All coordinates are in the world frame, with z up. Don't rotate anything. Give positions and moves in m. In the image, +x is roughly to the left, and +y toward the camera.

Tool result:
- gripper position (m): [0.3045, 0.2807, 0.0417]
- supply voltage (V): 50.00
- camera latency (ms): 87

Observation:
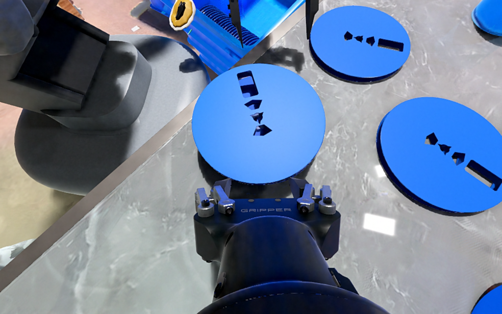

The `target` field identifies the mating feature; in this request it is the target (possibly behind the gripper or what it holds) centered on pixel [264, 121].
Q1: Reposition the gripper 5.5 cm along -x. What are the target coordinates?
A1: [0.2495, 0.2807, 0.0417]
